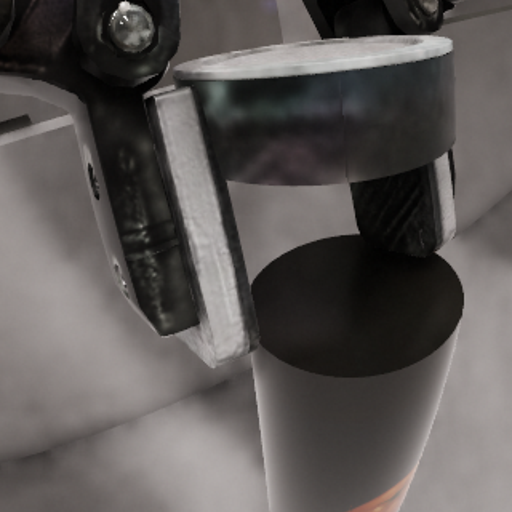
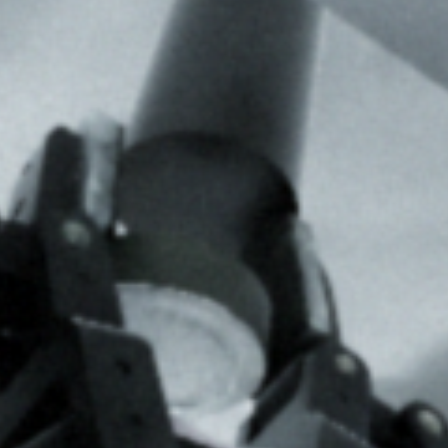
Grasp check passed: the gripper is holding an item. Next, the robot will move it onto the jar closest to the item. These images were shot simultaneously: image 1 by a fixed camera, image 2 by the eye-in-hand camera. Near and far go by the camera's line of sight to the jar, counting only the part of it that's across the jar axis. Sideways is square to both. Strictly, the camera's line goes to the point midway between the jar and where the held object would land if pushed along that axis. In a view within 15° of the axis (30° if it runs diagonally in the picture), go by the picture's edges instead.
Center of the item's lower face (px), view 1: [320, 135]
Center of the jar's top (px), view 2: [201, 204]
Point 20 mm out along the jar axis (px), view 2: [184, 278]
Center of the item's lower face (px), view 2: [160, 304]
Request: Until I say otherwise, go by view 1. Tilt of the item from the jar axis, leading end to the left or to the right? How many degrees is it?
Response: Left, 1°
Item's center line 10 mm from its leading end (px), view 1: [313, 67]
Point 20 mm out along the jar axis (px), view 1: [353, 192]
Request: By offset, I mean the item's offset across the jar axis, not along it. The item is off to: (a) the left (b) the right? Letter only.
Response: a
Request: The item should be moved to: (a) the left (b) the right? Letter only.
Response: b
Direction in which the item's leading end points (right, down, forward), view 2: [0.12, -0.58, 0.80]
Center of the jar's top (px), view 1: [354, 292]
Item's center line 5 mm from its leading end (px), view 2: [156, 325]
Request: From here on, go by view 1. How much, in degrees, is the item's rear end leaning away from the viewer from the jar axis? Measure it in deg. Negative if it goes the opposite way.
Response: 4
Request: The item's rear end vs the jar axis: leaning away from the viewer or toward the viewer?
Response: Away
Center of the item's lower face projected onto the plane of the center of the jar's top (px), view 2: [190, 189]
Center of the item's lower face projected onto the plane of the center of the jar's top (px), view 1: [329, 297]
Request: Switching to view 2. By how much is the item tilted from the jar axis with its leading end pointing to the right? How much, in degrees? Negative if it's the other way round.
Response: -4
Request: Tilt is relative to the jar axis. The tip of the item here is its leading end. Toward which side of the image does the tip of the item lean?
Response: Left
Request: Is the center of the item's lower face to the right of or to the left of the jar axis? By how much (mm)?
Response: Left, 3.1 mm
